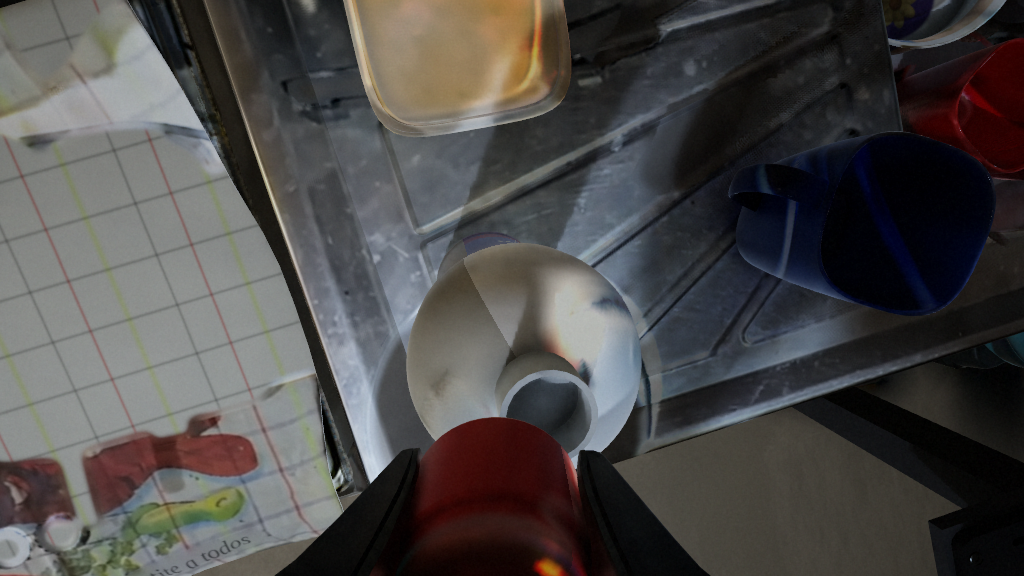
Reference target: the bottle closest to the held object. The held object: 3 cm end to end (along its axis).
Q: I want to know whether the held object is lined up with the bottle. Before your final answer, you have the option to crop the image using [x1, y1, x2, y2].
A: [250, 206, 620, 576]
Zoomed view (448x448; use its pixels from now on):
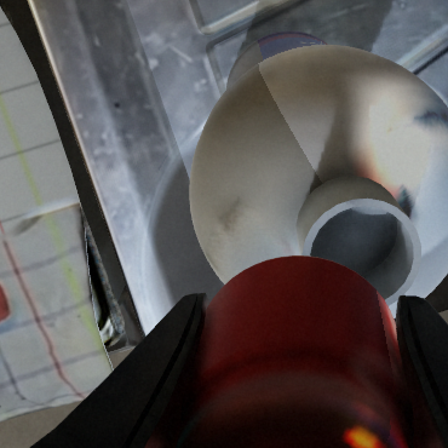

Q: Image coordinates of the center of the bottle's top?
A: (362,257)

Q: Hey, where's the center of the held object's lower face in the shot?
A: (298,341)

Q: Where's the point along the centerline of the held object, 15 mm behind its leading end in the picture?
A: (296,413)

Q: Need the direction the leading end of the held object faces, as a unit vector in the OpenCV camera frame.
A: [-0.01, -0.22, 0.97]

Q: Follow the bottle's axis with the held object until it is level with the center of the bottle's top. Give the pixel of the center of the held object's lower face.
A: (287,266)

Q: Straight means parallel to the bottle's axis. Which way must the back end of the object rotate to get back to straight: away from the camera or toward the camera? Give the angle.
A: Toward the camera, 3°

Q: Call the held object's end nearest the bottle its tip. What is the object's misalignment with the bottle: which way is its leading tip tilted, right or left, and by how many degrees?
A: Right, 6 degrees

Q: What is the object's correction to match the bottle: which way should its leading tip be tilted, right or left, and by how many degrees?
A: Left, 6 degrees

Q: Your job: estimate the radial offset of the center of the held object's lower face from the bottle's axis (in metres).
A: 0.014
